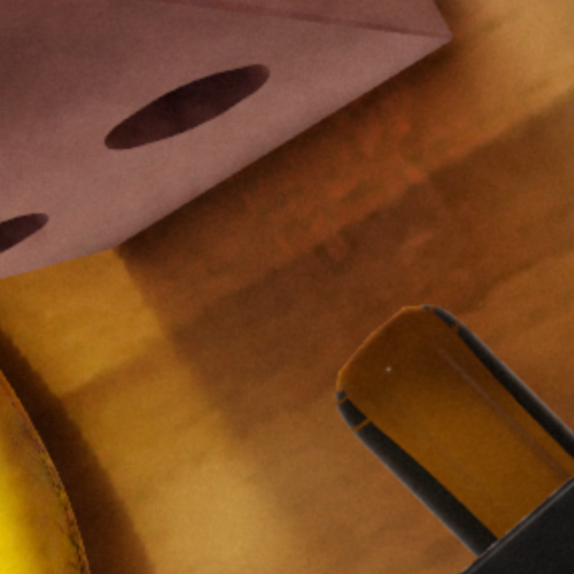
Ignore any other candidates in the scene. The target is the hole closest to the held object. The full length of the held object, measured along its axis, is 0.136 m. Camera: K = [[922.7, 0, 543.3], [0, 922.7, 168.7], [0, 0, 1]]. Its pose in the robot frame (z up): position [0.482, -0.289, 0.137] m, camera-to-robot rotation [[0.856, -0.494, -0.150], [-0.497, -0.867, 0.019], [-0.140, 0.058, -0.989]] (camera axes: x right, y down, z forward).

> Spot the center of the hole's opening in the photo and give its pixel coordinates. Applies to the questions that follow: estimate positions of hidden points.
(190, 107)
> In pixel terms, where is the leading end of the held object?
(368, 336)
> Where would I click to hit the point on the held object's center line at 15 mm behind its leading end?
(466, 434)
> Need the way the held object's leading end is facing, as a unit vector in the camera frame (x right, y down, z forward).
[-0.69, -0.72, -0.07]
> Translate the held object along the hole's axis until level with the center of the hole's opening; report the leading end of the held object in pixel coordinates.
(233, 91)
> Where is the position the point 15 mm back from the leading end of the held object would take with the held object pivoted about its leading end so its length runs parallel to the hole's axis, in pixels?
(436, 459)
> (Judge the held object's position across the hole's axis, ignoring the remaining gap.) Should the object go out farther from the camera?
No
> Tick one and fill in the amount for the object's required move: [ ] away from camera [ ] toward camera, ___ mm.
Toward camera, 1.5 mm
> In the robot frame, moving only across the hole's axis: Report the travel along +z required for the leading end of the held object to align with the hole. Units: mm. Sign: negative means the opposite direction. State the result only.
3.3
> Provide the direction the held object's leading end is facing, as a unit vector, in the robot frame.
[-0.23, 0.97, 0.12]
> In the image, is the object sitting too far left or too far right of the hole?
Right
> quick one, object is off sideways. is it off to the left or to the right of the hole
to the right
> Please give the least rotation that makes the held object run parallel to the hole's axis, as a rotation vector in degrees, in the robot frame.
[-7, 0, -14]
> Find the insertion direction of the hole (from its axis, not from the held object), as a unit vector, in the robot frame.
[0.01, 1.00, 0.00]
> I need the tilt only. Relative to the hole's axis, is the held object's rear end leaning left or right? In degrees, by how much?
right, 16 degrees
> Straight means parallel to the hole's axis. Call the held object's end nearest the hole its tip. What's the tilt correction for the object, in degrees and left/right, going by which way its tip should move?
16° right
